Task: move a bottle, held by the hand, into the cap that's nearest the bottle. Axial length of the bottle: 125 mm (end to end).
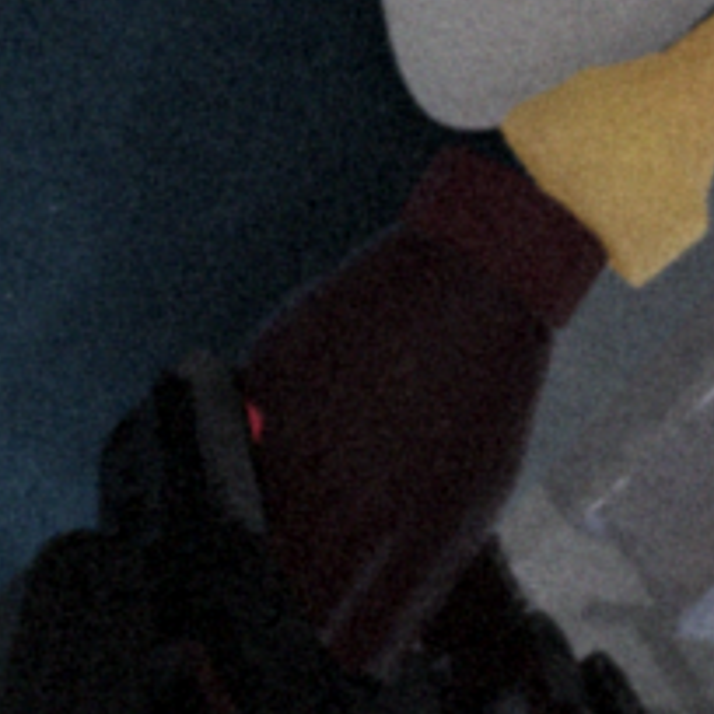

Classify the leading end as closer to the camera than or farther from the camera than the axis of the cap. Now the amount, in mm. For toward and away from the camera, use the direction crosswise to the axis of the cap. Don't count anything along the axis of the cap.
Can't tell exactly from this view: somewhere between 22.0 mm closer and 6.0 mm farther. I'd look again from closer, or from another side.
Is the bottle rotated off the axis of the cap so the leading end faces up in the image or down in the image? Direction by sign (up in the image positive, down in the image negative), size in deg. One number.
15
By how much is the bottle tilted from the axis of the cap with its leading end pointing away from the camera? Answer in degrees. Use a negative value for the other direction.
9
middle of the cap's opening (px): x=566, y=203
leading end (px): x=524, y=205
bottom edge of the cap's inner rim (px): x=629, y=279
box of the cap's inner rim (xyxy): [501, 124, 631, 279]
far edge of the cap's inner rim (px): x=558, y=208
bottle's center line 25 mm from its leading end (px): x=450, y=318
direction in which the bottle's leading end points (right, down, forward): [0.56, -0.83, -0.01]
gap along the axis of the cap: 6.7 mm
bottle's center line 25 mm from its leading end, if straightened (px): x=424, y=293
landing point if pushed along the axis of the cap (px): x=552, y=181
